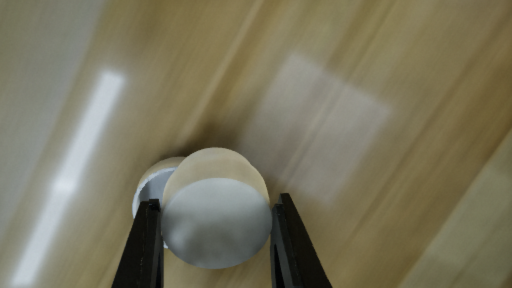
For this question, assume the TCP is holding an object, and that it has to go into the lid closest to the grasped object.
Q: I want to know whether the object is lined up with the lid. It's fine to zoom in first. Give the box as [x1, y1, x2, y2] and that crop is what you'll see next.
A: [80, 38, 330, 288]
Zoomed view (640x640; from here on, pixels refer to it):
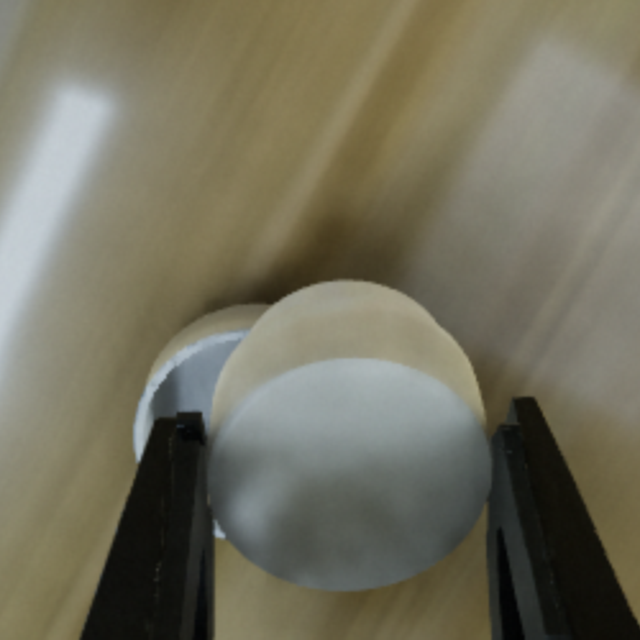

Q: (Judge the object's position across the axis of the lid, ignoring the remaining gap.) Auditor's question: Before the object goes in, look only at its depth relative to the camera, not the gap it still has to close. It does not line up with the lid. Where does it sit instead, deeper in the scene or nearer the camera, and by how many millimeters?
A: Nearer the camera, 12.3 mm

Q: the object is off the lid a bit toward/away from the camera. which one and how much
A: toward, 12.3 mm
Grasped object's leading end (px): [345, 376]

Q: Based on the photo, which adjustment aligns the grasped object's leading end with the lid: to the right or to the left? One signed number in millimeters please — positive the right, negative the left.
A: -12.2

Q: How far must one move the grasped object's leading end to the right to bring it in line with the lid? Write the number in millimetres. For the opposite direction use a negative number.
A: -12.2
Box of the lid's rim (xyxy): [143, 338, 364, 535]
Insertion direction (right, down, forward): [-0.11, -0.32, 0.94]

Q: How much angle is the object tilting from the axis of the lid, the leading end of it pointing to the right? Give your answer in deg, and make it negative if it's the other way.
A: 0
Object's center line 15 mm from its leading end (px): [349, 439]
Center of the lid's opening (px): [255, 439]
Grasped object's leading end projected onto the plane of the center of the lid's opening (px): [345, 361]

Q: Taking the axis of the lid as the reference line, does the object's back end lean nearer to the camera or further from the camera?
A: Further

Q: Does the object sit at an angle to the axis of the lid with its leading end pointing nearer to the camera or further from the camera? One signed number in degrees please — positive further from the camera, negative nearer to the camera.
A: -7
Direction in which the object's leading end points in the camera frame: [-0.11, -0.43, 0.89]
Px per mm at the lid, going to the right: 7.2
